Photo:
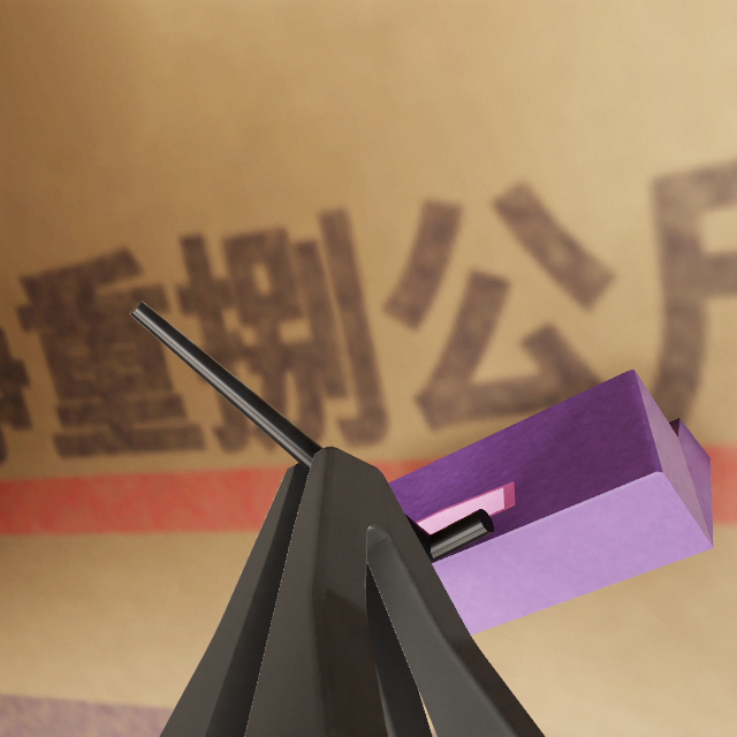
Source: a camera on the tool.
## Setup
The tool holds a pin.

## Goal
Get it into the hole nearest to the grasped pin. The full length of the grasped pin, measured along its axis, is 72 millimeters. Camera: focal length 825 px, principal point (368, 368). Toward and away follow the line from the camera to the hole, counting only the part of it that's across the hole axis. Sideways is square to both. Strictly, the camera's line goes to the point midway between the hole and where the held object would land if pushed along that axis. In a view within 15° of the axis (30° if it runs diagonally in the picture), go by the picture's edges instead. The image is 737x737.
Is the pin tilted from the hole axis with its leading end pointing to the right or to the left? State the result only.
right
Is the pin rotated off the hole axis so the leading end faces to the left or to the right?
right
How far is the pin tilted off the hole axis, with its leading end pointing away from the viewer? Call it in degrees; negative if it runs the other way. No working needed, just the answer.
1
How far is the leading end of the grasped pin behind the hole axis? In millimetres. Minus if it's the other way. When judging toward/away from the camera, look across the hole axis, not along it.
-11.5
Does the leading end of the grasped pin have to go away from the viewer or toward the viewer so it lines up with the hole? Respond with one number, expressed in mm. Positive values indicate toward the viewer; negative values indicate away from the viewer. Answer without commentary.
-11.5
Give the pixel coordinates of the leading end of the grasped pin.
(433, 558)
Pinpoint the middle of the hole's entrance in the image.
(440, 524)
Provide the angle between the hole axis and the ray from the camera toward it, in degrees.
55
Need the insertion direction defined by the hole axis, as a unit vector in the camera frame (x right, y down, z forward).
[0.58, 0.71, 0.40]
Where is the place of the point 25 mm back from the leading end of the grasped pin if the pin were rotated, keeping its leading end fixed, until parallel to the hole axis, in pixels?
(355, 471)
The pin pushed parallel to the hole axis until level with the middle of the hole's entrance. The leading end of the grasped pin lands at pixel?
(443, 569)
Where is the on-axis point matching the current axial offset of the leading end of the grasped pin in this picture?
(431, 514)
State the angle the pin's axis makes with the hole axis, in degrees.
7
